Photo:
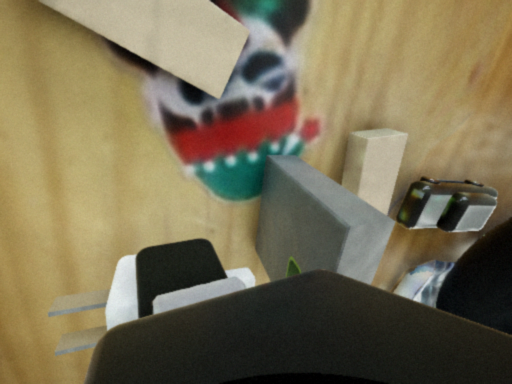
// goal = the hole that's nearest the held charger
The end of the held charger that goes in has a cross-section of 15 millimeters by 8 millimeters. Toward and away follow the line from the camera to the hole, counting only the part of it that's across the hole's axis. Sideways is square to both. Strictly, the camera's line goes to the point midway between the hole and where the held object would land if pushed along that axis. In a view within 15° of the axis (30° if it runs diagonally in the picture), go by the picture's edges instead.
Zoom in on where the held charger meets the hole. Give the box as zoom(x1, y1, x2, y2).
zoom(40, 94, 330, 384)
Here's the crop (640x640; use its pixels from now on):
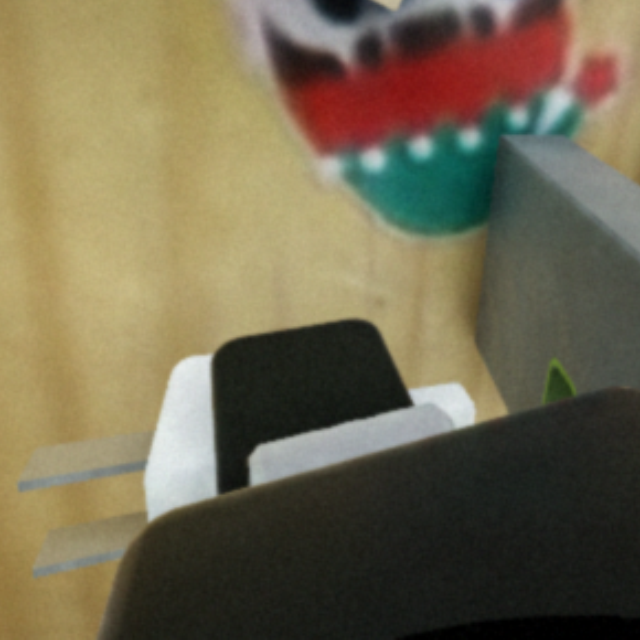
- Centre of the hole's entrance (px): (556, 412)
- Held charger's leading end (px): (467, 430)
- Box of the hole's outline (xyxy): [539, 359, 576, 465]
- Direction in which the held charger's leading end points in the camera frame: [0.93, -0.03, 0.37]
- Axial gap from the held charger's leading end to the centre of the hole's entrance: 17.3 mm
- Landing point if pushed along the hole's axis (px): (562, 414)
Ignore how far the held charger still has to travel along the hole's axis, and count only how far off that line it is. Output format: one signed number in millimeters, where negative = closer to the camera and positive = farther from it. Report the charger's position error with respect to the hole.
-2.2
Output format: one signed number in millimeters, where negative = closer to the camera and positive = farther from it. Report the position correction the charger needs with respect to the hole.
2.2
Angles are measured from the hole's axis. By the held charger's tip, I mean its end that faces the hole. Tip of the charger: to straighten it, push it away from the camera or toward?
Toward
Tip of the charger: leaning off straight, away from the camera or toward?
Away
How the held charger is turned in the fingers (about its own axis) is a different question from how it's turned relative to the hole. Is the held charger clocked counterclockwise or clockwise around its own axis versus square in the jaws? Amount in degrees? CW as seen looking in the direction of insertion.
9.6 degrees counterclockwise
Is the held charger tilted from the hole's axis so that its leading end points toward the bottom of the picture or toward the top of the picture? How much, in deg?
0.7 degrees up
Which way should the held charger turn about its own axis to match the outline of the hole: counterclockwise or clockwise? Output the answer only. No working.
Clockwise
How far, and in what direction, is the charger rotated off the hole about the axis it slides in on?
9.1 degrees counterclockwise
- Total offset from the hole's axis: 2.2 mm
